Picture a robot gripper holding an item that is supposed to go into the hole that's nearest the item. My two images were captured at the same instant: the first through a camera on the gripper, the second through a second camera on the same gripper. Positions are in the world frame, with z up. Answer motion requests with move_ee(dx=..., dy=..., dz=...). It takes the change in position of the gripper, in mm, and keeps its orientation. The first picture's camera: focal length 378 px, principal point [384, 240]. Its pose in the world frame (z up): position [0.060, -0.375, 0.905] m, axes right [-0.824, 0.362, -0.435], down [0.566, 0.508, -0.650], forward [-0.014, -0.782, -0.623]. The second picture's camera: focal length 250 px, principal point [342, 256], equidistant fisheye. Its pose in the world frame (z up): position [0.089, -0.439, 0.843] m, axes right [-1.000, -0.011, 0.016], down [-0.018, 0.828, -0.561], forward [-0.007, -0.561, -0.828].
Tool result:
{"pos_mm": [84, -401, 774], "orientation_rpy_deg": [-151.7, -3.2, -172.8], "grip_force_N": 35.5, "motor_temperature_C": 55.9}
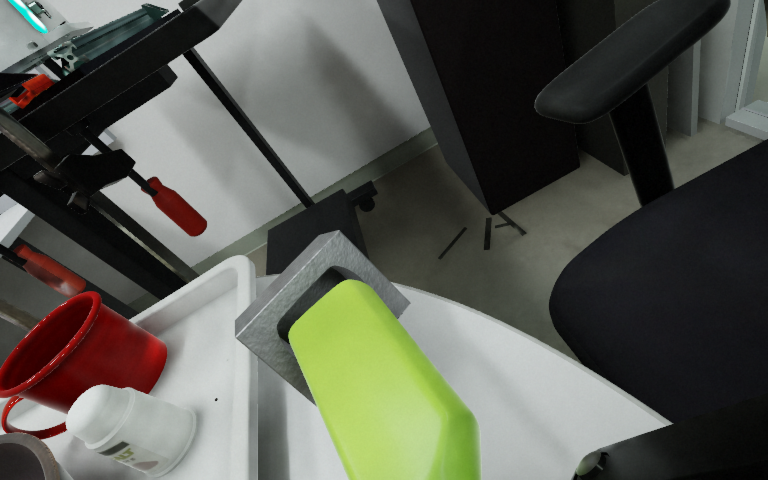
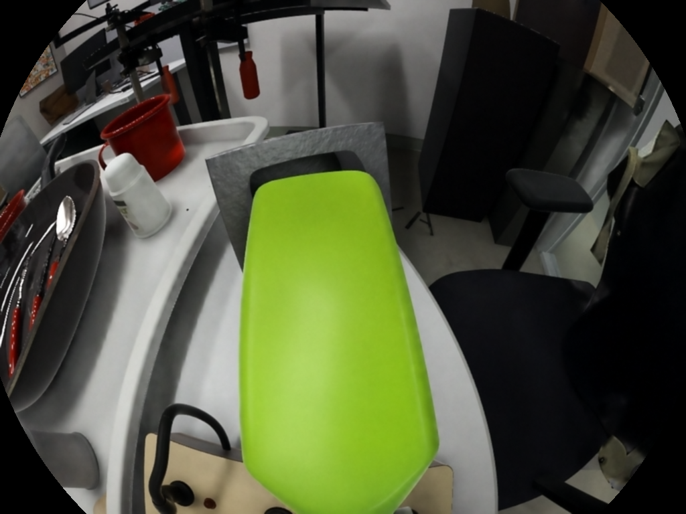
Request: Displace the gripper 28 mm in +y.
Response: move_ee(dx=0, dy=28, dz=0)
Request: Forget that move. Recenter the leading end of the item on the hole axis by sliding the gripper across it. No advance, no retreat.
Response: move_ee(dx=1, dy=0, dz=0)
